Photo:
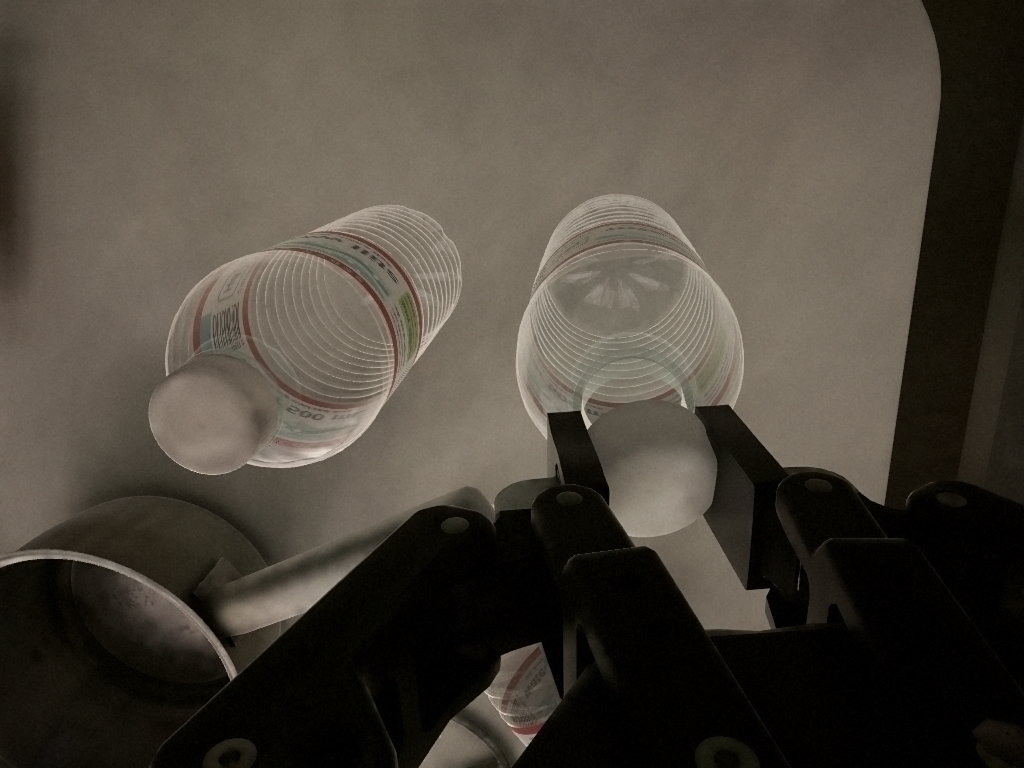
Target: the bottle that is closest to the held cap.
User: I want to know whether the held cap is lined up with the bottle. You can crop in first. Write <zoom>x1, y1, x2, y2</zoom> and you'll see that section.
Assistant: <zoom>460, 310, 760, 610</zoom>
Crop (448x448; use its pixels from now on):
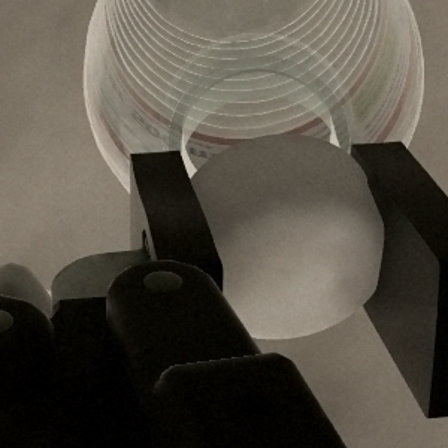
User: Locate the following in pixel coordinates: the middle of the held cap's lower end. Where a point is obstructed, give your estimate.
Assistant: [272, 215]
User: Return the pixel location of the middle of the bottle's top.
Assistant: [258, 145]
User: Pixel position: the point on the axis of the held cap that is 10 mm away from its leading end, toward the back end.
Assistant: [287, 262]
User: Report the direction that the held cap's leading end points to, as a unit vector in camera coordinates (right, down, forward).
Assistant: [-0.06, -0.55, 0.83]
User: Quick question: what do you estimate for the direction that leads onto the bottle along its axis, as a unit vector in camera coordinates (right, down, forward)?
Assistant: [0.10, -0.33, 0.94]
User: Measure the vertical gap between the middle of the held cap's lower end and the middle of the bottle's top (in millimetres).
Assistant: 22.6
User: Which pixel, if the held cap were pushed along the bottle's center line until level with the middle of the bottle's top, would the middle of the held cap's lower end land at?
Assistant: [264, 156]
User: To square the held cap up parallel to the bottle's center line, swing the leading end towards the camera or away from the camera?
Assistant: Away
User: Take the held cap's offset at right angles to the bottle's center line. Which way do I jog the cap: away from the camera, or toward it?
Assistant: toward
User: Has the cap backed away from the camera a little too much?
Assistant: Yes
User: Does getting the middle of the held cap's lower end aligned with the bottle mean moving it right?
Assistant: No
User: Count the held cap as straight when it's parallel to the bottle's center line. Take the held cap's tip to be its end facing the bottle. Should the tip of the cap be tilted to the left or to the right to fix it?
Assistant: The tip should be tilted to the right.
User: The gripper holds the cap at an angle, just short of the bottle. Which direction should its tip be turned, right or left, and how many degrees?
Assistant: Right, 5.9 degrees
